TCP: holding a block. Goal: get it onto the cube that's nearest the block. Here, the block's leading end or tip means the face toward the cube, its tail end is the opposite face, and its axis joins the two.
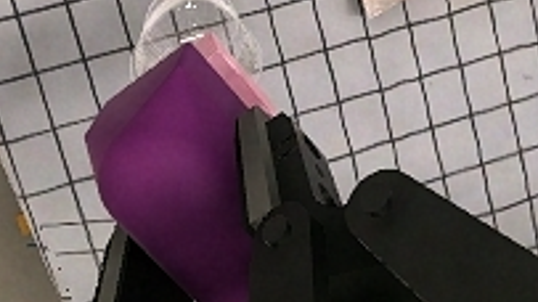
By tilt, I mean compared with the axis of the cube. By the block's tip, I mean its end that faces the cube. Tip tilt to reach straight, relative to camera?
8° away from the camera.
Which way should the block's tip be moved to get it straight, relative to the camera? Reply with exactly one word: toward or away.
away
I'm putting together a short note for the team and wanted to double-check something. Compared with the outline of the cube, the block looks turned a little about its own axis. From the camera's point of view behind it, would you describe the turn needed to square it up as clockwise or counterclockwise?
Counterclockwise
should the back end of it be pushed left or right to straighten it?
right
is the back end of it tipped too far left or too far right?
left
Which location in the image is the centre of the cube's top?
(213, 125)
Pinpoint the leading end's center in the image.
(217, 152)
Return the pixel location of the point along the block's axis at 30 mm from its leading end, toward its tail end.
(211, 229)
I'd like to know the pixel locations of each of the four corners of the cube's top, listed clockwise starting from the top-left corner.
(134, 120), (218, 49), (289, 129), (209, 199)
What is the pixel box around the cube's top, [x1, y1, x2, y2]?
[134, 49, 289, 199]
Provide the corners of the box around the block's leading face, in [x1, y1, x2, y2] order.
[101, 37, 326, 254]
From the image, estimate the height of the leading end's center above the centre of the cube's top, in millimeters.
19.1 mm
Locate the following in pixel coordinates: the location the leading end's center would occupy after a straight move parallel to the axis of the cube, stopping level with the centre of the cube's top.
(213, 126)
